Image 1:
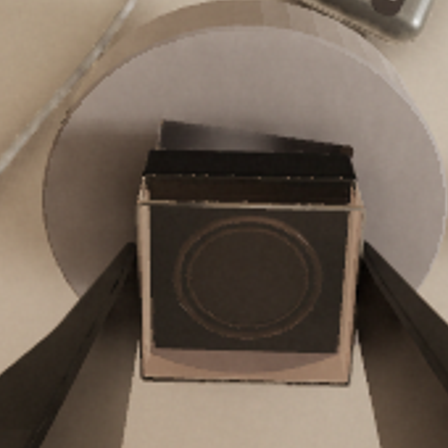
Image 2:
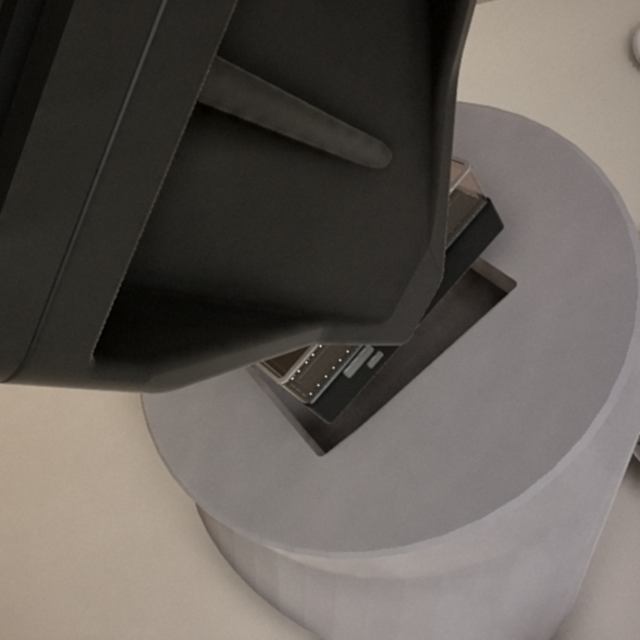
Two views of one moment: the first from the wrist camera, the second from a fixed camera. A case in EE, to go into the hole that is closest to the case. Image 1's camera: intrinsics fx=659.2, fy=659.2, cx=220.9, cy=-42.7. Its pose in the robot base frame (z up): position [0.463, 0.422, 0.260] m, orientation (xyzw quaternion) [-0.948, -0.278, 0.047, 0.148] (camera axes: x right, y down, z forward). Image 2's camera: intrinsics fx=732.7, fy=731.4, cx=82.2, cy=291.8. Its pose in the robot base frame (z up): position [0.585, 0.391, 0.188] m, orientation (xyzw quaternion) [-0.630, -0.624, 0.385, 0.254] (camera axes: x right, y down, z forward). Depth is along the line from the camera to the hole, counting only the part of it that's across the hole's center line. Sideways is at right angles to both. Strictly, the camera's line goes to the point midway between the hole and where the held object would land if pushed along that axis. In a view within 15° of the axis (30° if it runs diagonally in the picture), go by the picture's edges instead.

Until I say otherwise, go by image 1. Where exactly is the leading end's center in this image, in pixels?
(246, 234)
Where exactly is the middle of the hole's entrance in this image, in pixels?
(243, 215)
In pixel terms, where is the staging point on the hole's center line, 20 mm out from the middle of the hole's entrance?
(244, 280)
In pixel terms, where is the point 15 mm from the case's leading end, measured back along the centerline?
(247, 287)
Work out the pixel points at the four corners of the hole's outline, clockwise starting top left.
(160, 119), (356, 146), (319, 304), (138, 279)
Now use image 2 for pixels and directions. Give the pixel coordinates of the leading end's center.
(326, 271)
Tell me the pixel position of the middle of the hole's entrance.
(337, 302)
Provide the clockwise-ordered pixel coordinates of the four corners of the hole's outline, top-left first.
(200, 315), (350, 169), (521, 285), (321, 460)
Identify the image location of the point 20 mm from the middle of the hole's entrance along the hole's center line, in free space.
(289, 250)
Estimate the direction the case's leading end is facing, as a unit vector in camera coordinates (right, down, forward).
[0.63, 0.45, 0.63]
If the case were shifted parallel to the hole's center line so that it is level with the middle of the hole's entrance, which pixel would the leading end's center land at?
(346, 294)
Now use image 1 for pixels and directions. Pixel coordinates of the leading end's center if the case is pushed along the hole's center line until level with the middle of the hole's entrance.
(245, 207)
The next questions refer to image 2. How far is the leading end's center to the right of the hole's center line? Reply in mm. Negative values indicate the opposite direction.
2.2
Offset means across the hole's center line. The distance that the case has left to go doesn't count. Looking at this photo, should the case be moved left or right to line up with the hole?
It should be moved left.
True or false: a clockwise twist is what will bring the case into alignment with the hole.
True
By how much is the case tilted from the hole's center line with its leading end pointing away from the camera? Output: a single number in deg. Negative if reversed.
0.0
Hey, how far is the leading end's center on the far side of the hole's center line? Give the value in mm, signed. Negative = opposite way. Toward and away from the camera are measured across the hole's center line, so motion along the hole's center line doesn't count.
0.0
